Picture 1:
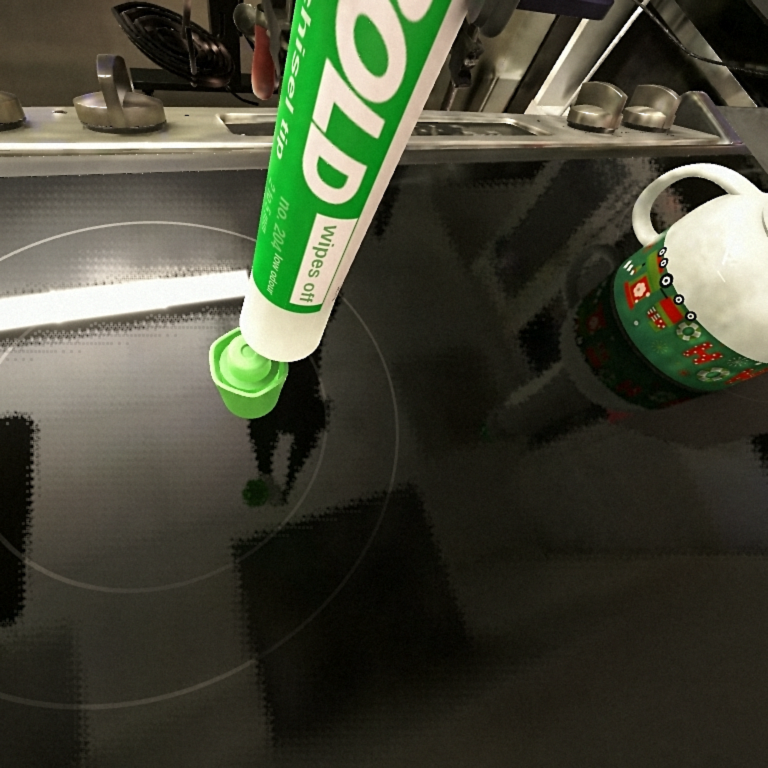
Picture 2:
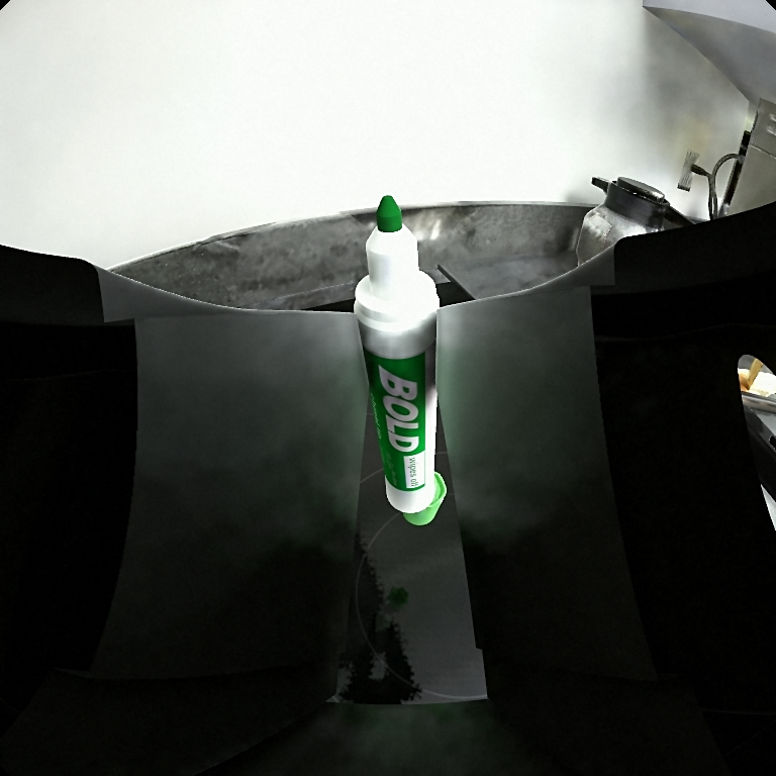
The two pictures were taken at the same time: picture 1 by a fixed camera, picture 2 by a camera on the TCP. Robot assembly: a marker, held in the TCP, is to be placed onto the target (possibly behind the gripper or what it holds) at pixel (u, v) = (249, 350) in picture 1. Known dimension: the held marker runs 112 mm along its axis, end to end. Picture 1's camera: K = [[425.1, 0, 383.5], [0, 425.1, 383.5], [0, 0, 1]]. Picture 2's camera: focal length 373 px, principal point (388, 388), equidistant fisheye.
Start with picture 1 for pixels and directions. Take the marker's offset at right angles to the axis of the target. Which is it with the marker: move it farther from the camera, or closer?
Move it closer to the camera, 5.3 mm.
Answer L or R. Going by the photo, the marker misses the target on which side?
R
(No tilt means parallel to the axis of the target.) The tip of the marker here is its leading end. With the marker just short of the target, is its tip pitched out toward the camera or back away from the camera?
Out toward the camera
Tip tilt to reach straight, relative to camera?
3° away from the camera.
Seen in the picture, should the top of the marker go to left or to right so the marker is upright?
left
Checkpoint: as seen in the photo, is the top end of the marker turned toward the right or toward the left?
right
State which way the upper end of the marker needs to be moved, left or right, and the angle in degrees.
Left, 6 degrees
